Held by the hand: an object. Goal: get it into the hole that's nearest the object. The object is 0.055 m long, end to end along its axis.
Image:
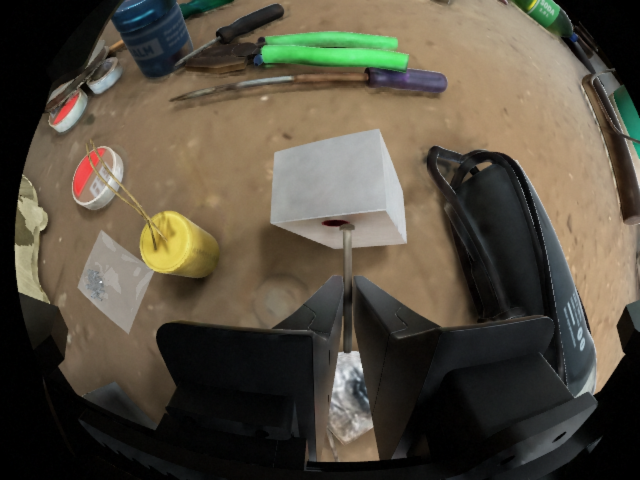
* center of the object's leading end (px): [347, 224]
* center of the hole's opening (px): [335, 223]
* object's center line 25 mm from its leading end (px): [347, 282]
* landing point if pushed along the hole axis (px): [346, 220]
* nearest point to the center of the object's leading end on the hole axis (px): [335, 227]
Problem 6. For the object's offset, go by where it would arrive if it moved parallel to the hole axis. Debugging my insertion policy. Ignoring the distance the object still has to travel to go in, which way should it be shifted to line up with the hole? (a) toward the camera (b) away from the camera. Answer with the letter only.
b
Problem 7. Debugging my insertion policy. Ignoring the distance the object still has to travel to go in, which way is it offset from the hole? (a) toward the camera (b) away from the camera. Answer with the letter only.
a
